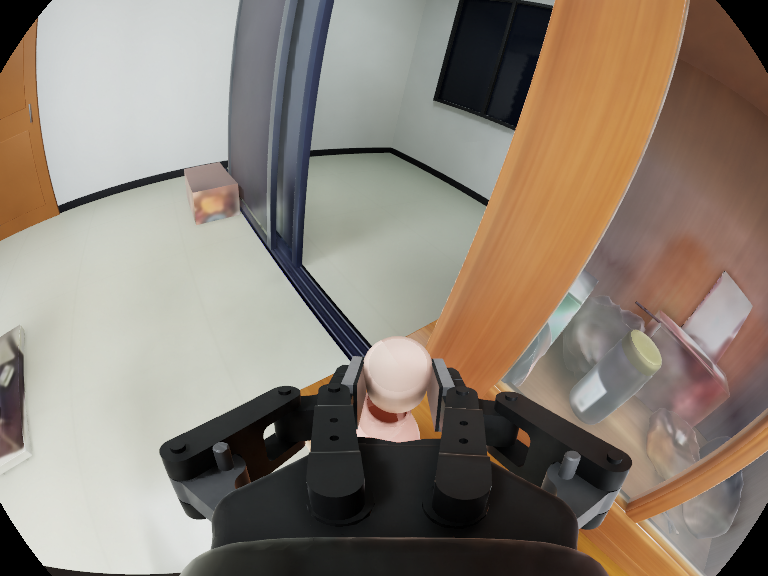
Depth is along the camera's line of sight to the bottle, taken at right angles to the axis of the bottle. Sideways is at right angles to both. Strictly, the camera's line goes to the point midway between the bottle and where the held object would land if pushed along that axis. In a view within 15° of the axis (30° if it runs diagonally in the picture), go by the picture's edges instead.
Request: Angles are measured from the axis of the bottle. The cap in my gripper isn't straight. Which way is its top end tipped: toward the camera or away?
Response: Toward the camera.
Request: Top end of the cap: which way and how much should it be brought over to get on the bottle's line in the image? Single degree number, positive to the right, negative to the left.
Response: 7°
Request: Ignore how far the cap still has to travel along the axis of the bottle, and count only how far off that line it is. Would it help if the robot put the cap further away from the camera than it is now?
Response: No
